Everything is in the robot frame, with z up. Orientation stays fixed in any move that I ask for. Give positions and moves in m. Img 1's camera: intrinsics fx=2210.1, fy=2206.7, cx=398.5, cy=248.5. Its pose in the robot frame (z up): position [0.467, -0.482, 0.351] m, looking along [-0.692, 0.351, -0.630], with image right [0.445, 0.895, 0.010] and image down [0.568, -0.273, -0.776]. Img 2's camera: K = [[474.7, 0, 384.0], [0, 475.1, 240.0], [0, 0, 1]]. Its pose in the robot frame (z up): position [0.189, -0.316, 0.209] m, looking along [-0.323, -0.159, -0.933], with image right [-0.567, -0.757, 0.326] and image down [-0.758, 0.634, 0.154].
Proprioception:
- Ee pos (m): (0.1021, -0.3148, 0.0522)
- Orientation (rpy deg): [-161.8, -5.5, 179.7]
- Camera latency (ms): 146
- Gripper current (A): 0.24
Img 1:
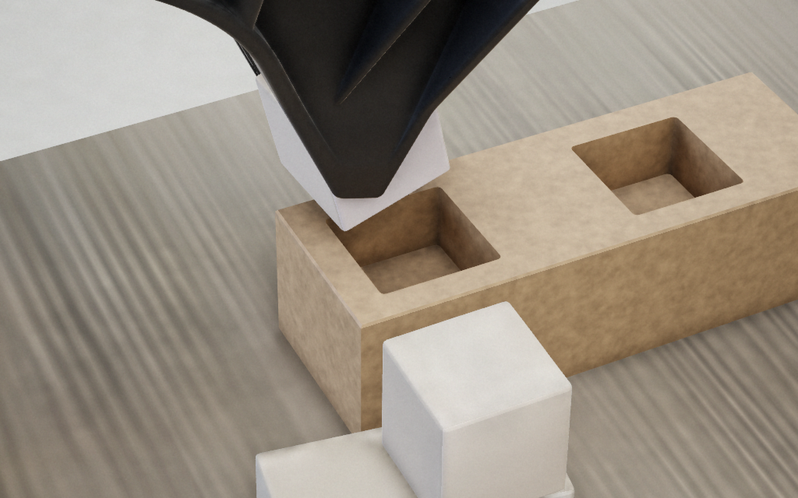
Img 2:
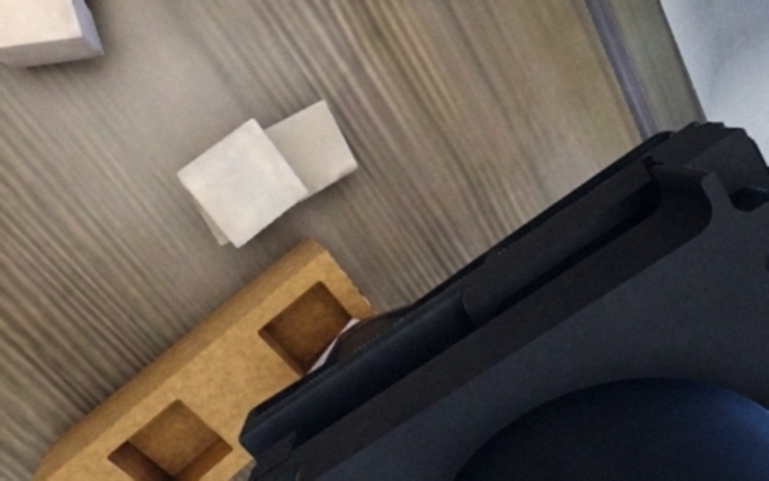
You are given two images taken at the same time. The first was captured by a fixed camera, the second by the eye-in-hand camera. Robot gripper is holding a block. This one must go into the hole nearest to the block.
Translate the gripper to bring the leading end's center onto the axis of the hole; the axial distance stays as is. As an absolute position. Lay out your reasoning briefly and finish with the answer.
Now at (0.1021, -0.3148, 0.0522)
Move by (0.0197, 0.0025, 0.0000)
x: 0.1021 + 0.0197 = 0.1218
y: -0.3148 + 0.0025 = -0.3123
z: 0.0522 + 0.0000 = 0.0522
So: (0.1218, -0.3123, 0.0522)
